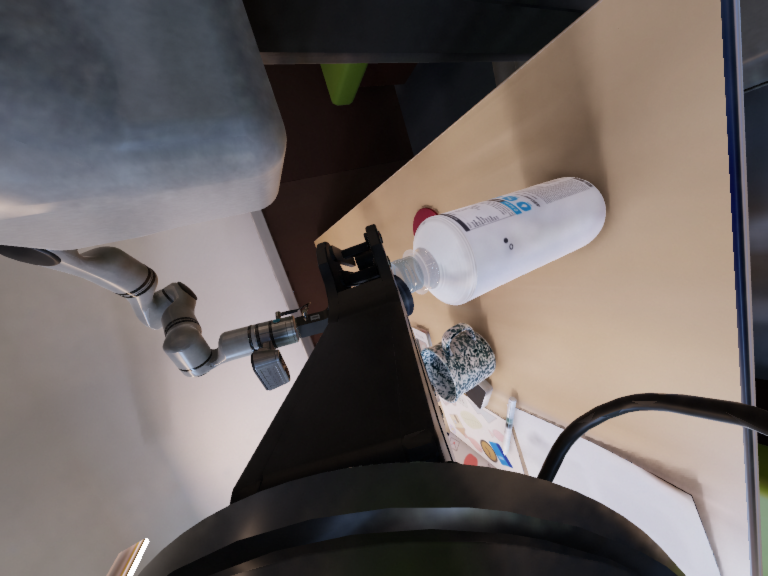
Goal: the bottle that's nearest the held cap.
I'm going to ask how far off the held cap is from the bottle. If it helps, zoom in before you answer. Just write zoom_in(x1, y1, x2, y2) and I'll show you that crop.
zoom_in(340, 230, 440, 330)
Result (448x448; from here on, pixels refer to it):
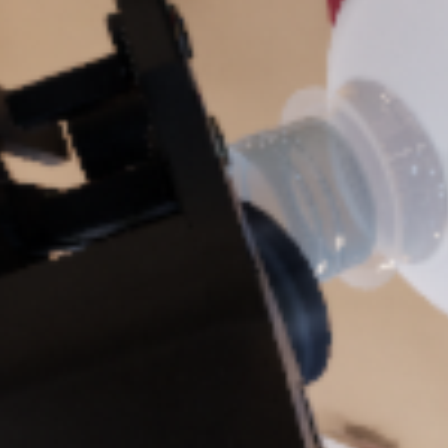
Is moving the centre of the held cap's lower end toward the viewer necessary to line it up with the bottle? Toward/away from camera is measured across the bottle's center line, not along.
No
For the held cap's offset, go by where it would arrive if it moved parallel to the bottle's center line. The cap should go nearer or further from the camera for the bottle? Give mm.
Further, 4.0 mm.
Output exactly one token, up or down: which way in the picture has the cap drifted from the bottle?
down
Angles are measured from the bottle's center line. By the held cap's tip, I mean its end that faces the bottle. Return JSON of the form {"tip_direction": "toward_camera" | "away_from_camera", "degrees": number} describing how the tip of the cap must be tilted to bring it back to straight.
{"tip_direction": "toward_camera", "degrees": 7.8}
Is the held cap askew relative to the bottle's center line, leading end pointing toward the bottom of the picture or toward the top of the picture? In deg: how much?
Up, 5.2 degrees
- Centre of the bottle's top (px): (249, 223)
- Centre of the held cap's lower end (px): (259, 291)
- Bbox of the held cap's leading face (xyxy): [193, 194, 333, 385]
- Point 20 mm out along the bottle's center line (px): (132, 268)
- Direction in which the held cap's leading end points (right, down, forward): [0.77, -0.40, 0.49]
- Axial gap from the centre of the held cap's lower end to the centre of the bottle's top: 4.4 mm
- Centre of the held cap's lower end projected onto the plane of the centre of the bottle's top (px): (284, 281)
